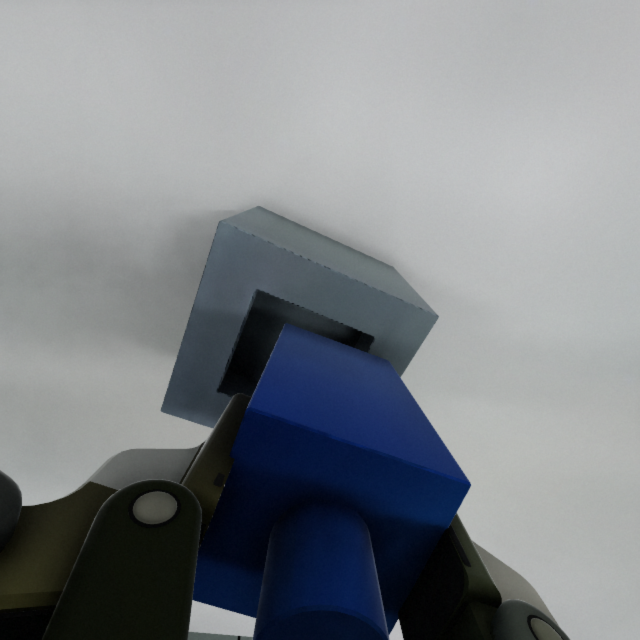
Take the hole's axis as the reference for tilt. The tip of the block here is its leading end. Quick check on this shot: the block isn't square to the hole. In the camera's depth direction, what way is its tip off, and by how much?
Away from the camera, 11°
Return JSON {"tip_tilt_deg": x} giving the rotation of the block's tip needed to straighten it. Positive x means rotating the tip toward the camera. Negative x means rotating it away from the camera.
{"tip_tilt_deg": 11}
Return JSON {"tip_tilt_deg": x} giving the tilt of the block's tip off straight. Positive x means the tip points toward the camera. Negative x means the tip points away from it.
{"tip_tilt_deg": -11}
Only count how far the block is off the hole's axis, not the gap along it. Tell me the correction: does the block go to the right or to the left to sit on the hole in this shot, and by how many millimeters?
To the left, 10.9 millimeters
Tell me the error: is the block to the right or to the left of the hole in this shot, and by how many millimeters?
To the right, 10.9 millimeters
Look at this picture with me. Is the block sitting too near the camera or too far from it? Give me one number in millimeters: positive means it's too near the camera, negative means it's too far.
-6.8 mm
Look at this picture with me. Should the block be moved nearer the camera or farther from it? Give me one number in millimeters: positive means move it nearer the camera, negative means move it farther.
+6.8 mm
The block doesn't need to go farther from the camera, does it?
No, it doesn't.
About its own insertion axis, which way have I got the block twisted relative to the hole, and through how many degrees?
Counterclockwise, through 3 degrees.
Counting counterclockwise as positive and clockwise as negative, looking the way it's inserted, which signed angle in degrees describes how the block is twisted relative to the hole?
3°
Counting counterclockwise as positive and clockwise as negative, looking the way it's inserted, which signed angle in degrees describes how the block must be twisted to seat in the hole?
-3°
